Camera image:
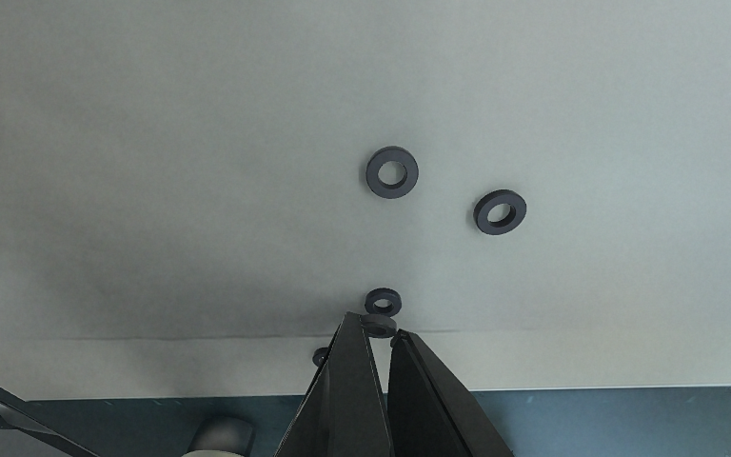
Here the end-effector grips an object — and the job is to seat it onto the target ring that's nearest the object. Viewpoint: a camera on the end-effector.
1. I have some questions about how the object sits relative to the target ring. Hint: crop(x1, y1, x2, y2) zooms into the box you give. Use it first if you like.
crop(320, 270, 420, 370)
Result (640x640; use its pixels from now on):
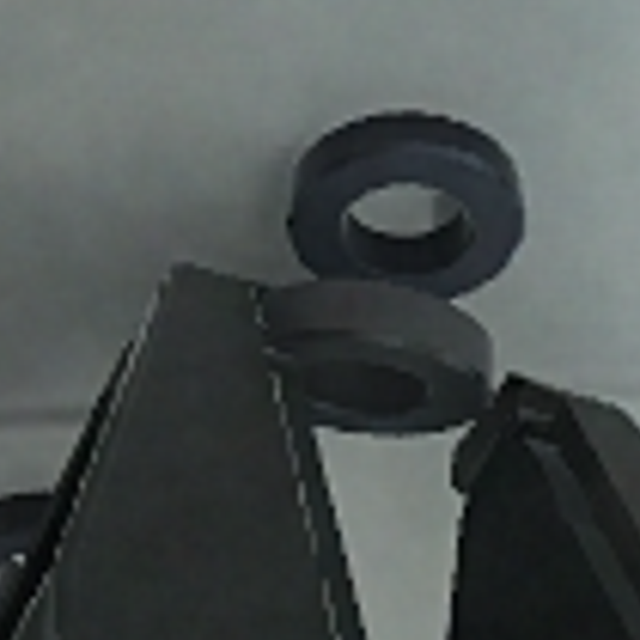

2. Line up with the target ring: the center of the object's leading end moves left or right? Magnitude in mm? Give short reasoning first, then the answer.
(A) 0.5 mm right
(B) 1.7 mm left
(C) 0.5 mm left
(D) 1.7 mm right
Leading end at (366, 331), target ring at (407, 232)
Gap along the axis ≈ 4.6 mm
Pushed straight on, it lands at (364, 232)
Its miss has a component of 42.3 px left
Scale that way ≈ 25.29 px/mm
Offset = 42.3 / 25.29 = 1.7 mm
Answer: D

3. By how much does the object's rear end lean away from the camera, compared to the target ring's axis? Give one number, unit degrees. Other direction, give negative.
15

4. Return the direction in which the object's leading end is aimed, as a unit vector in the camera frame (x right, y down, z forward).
[0.12, -0.73, 0.67]

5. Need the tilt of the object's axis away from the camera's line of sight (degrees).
68°

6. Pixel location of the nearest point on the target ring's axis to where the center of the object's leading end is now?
(411, 332)
